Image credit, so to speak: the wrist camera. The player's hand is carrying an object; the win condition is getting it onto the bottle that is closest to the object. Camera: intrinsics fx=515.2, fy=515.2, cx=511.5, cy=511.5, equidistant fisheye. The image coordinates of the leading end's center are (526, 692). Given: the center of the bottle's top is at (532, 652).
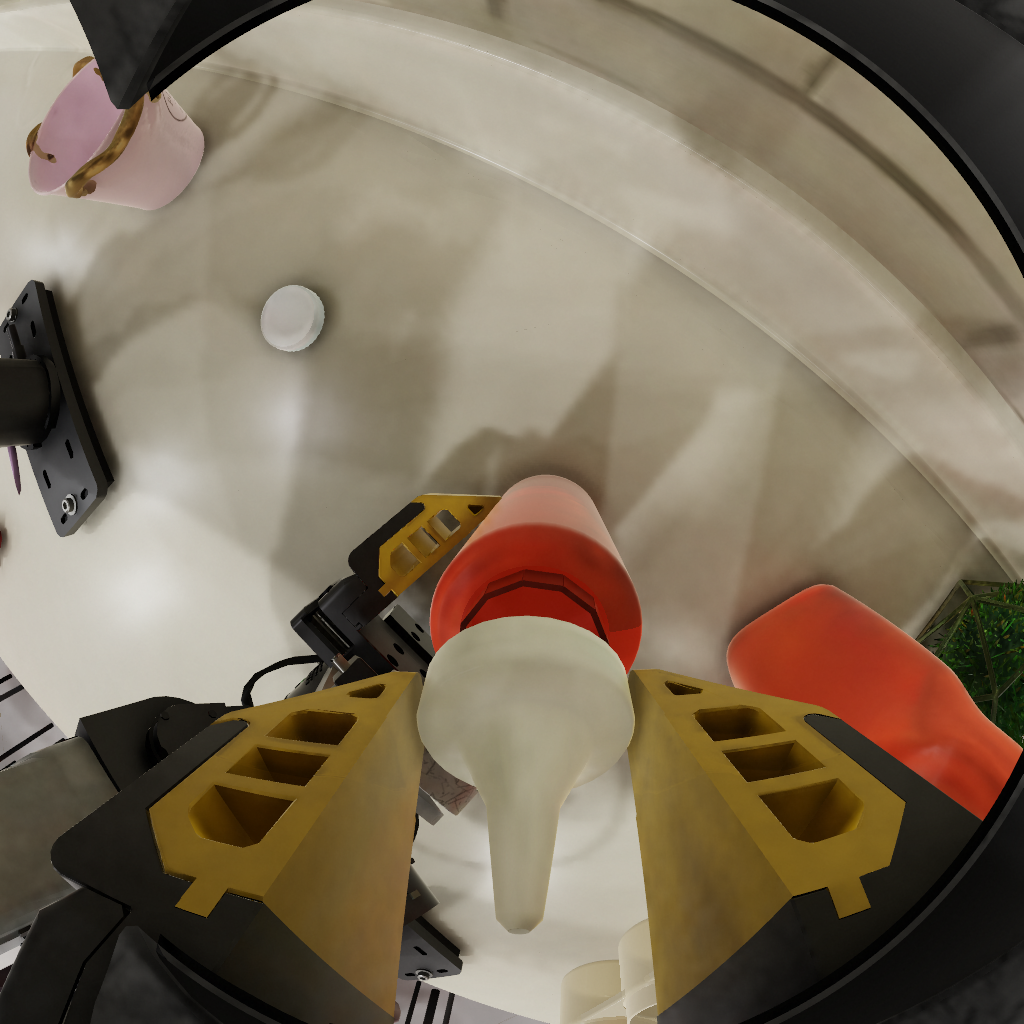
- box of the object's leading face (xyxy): [426, 612, 627, 753]
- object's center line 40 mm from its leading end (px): (520, 874)
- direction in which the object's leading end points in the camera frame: [0.04, -0.42, 0.91]
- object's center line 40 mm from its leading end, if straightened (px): (506, 832)
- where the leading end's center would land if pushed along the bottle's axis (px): (530, 660)
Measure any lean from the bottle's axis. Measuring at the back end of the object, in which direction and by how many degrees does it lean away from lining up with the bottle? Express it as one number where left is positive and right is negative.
-4°
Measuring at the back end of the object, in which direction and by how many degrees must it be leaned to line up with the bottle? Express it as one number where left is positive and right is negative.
+4°
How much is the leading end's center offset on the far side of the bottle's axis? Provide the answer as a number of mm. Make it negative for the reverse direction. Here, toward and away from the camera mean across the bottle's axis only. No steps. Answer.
2
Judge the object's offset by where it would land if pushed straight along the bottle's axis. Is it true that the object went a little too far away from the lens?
Yes
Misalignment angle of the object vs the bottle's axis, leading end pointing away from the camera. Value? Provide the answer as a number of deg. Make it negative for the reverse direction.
-15
